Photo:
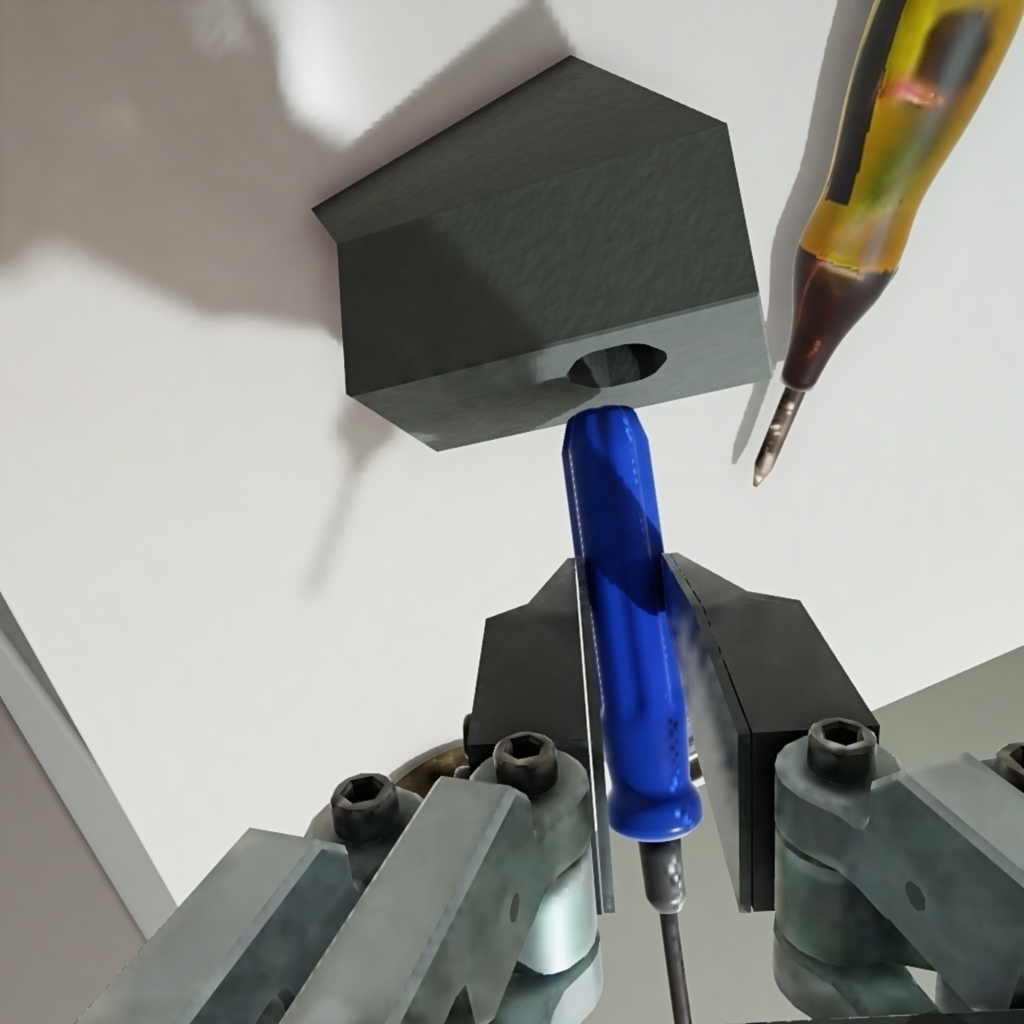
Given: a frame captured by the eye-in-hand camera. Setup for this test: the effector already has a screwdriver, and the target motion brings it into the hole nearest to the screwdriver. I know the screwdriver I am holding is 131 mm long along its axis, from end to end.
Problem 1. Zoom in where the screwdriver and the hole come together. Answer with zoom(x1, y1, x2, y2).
zoom(270, 260, 780, 770)
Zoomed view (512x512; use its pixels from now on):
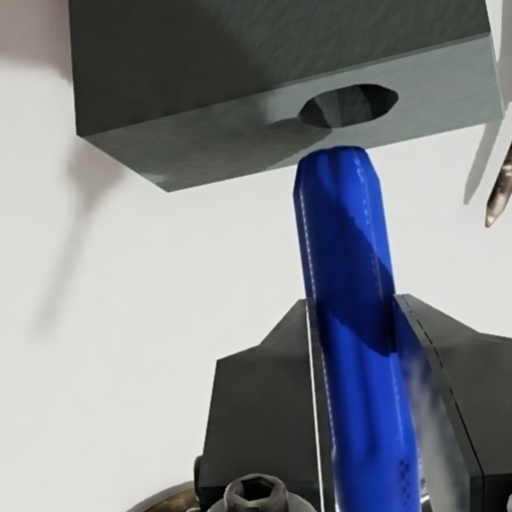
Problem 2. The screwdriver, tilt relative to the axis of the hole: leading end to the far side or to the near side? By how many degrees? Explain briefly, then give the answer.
If it were straight, the screwdriver would be seen about 70° from end-on
It's seen about 80° from end-on
Its rear end leans 80 - 70 = 10° to the far side, so its leading end points to the near side
Final answer: 10° to the near side
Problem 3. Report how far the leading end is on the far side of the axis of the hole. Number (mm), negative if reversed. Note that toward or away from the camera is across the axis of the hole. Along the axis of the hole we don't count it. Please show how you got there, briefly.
Leading end at (331, 150), hole at (347, 107)
Gap along the axis ≈ 5.7 mm
Pushed straight in, it lands at (326, 117)
Its miss has a component of 6.5 px to the far side
Scale that way ≈ 2.43 px/mm
Offset = 6.5 / 2.43 = 2.7 mm
Final answer: 2.7
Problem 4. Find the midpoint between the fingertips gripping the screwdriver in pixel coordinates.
(352, 310)
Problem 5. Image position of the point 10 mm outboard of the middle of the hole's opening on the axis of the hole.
(356, 166)
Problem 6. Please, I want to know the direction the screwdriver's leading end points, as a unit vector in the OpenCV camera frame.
[-0.13, -0.99, 0.06]
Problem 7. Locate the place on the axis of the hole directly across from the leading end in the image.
(352, 140)
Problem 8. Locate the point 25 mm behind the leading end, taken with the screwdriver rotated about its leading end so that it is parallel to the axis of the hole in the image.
(352, 302)
